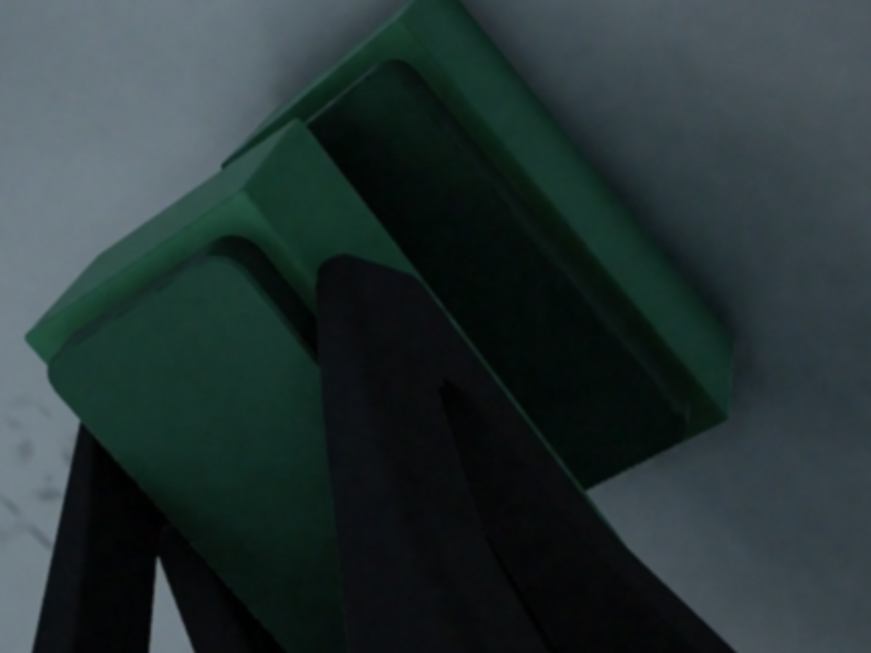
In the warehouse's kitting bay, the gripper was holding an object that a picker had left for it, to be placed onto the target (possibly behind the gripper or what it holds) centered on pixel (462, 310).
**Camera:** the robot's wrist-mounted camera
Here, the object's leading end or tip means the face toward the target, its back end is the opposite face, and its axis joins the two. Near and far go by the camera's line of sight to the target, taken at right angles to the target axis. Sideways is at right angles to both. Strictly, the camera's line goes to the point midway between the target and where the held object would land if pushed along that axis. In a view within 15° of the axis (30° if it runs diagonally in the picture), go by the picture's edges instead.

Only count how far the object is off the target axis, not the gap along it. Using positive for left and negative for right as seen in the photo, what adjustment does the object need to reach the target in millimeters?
-5.8 mm
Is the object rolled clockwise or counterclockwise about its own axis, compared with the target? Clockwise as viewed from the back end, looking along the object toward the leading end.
Clockwise
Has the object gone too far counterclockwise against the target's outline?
No
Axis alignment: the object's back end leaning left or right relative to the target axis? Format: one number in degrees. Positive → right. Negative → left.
+3
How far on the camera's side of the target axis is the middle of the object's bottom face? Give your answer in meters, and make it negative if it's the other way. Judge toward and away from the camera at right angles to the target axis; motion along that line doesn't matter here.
-0.0088
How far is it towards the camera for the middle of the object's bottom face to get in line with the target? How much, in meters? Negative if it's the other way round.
+0.0088
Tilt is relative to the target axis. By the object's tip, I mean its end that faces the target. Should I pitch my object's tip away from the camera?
No.
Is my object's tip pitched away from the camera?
Yes.
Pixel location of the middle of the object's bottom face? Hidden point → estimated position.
[363, 402]
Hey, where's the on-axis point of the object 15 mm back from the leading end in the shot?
[332, 478]
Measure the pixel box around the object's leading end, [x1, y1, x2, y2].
[95, 115, 628, 634]
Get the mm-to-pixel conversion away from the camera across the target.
7.0
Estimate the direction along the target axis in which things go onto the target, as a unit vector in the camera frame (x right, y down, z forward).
[0.29, -0.49, 0.82]
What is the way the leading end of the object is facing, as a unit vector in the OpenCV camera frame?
[0.24, -0.48, 0.85]
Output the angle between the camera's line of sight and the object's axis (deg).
36
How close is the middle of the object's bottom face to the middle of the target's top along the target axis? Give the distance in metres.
0.0136 m
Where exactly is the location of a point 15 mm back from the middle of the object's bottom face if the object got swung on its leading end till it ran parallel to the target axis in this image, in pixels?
[324, 478]
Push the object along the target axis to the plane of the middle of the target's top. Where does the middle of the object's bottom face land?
[394, 343]
